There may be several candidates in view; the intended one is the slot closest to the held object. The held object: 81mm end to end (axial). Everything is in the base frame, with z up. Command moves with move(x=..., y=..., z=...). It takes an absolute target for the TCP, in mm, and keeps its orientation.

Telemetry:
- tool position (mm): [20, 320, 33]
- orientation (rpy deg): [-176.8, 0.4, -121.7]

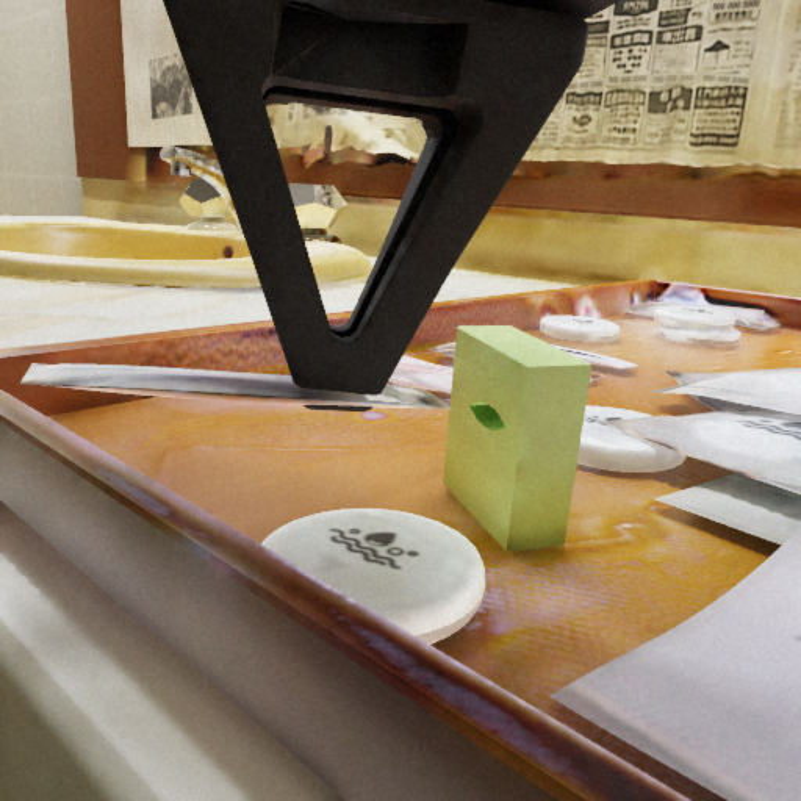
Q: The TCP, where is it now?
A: [20, 320, 33]
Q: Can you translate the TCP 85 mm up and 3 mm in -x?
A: move(x=17, y=320, z=118)
